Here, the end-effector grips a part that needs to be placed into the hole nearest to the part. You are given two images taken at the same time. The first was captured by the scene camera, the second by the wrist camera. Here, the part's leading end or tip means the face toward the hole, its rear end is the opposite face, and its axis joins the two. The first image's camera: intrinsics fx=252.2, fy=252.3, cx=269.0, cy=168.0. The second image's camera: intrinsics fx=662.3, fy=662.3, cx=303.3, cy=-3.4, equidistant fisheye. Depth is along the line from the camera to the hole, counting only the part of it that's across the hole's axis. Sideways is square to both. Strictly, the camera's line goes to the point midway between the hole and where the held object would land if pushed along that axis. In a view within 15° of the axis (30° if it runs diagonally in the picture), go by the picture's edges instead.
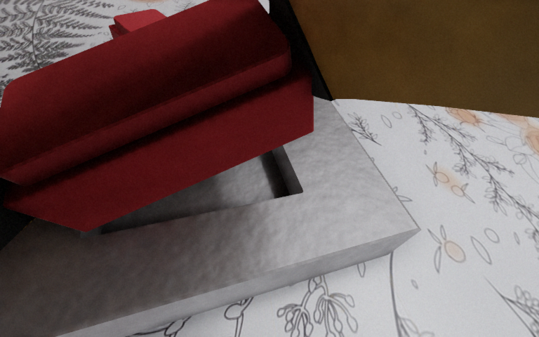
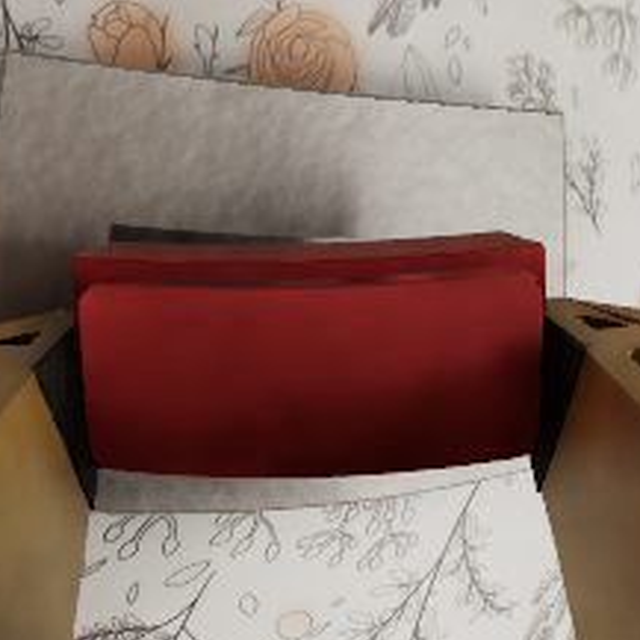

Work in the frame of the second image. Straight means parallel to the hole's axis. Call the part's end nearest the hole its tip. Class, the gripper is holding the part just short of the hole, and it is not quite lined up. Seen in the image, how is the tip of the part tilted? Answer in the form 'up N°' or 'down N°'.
up 13°
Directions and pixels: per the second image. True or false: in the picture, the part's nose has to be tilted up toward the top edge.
False
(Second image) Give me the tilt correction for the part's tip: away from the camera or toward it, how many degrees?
Toward the camera, 14°
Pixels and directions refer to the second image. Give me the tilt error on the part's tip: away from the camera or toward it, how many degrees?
Away from the camera, 14°
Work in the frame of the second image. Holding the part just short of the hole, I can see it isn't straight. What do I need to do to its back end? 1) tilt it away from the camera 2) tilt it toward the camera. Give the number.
1
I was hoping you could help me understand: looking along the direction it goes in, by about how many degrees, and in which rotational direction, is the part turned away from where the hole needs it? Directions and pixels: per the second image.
5° counterclockwise
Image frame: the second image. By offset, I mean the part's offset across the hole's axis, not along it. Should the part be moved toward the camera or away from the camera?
away from the camera
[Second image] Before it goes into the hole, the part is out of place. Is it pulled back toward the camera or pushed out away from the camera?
Pulled back
